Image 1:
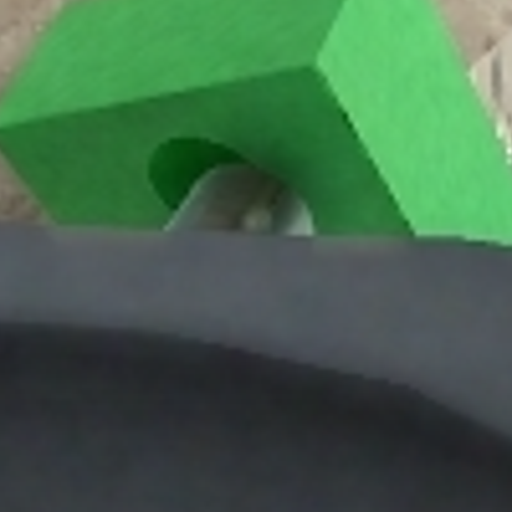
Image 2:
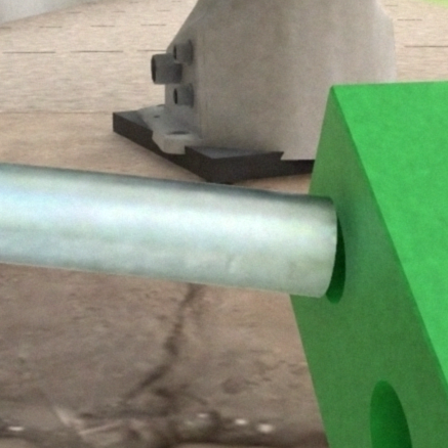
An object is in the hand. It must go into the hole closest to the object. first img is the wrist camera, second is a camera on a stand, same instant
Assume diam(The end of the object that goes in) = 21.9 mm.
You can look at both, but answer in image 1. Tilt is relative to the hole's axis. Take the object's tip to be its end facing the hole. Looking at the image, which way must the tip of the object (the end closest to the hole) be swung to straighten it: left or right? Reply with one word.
left

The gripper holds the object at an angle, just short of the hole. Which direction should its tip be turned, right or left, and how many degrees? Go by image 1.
Left, 4 degrees

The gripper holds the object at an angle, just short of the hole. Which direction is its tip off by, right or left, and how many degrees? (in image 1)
Right, 4 degrees

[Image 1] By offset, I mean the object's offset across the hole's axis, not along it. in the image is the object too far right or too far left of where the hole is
too far right

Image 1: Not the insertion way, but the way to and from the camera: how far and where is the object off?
2.2 mm too close to the camera

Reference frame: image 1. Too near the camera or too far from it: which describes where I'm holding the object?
Too near the camera.

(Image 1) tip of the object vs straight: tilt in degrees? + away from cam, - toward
+8°

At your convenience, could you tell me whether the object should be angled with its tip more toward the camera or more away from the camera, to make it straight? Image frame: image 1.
Toward
